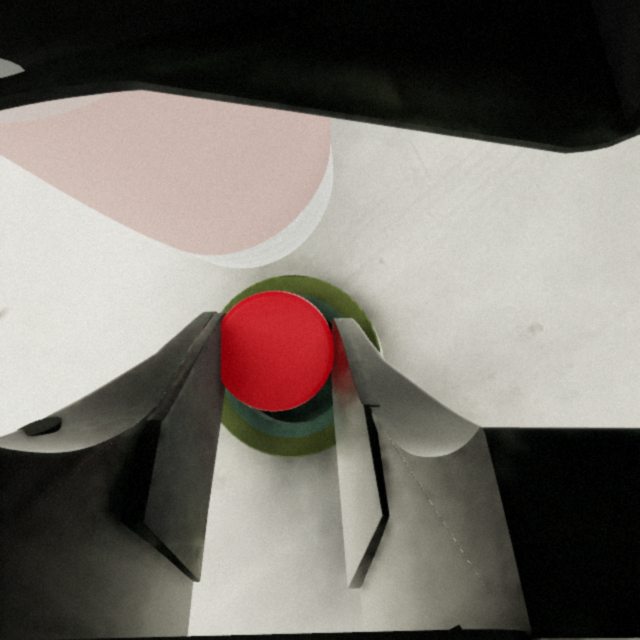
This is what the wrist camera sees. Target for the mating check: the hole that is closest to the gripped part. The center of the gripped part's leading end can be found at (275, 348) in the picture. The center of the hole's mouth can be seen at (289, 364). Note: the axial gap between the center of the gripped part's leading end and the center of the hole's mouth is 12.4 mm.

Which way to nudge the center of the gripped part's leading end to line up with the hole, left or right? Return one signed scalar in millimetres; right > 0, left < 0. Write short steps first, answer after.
Leading end at (275, 348), hole at (289, 364)
Gap along the axis ≈ 12.4 mm
Pushed straight in, it lands at (285, 350)
Its miss has a component of 4.2 px left
Scale that way ≈ 3.32 px/mm
Offset = 4.2 / 3.32 = 1.3 mm
Answer: 1.3
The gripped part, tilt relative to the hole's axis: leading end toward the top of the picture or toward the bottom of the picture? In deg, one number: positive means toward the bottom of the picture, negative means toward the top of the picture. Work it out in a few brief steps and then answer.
Leading end at (275, 348)
10 mm back along its center line: (274, 351)
If it were straight, that would be at (267, 345)
The difference has a component of 5.7 px toward the bottom of the picture
At about 3.9 px/mm, that's 5.7 / 3.9 = 1.5 mm
Its rear end leans asin(1.5 / 10) = 9° that way, so its leading end points toward the top of the picture
Answer: -9
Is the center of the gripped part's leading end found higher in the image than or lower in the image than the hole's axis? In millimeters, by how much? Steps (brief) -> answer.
Leading end at (275, 348), hole at (289, 364)
Gap along the axis ≈ 12.4 mm
Pushed straight in, it lands at (285, 350)
Its miss has a component of 14.2 px toward the top of the picture
Scale that way ≈ 3.39 px/mm
Offset = 14.2 / 3.39 = 4.2 mm
Answer: higher, 4.2 mm
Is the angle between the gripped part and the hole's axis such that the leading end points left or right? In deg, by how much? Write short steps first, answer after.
Leading end at (275, 348)
10 mm back along its center line: (274, 351)
If it were straight, that would be at (267, 345)
The difference has a component of 6.8 px right
At about 3.81 px/mm, that's 6.8 / 3.81 = 1.8 mm
Its rear end leans asin(1.8 / 10) = 10° that way, so its leading end points left
Answer: left, 10°
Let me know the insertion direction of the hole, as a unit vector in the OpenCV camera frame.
[0.15, 0.11, 0.98]
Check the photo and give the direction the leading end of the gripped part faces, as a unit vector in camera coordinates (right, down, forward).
[-0.03, -0.04, 1.00]
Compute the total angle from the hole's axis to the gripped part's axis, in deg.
13°
